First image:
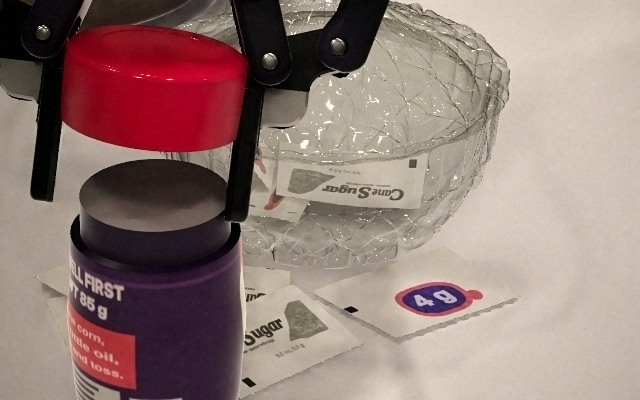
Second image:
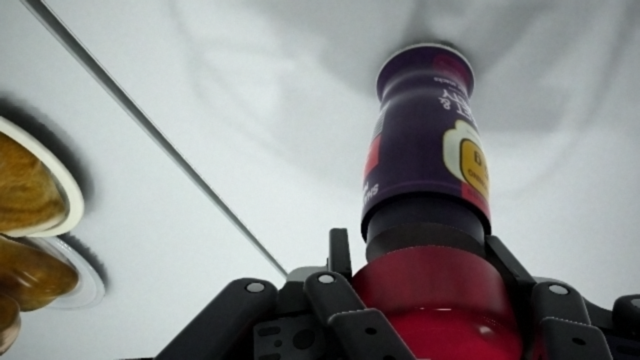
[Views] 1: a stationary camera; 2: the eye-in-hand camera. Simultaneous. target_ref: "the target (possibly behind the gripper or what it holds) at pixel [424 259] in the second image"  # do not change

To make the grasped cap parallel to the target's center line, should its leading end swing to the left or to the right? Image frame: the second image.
Right
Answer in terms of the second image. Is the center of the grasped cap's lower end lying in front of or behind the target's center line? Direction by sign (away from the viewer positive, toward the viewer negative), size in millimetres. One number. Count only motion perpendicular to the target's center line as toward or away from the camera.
-5.9
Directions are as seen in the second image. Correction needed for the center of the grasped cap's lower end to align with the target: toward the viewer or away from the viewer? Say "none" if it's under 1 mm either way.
Away
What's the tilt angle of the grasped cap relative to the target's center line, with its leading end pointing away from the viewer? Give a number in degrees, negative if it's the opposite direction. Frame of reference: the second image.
8
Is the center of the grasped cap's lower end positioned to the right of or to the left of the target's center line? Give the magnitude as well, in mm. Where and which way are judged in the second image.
Left, 0.5 mm
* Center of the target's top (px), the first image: (155, 194)
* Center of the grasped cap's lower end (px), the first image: (149, 121)
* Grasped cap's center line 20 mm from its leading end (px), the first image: (157, 52)
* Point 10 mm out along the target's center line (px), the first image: (154, 162)
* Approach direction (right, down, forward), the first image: [-0.02, 0.88, 0.48]
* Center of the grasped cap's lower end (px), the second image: (422, 300)
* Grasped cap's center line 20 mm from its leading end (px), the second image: (432, 358)
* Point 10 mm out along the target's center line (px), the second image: (424, 283)
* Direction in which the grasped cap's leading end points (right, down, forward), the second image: [0.04, -0.61, 0.79]
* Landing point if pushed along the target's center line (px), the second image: (422, 249)
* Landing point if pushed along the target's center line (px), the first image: (150, 184)
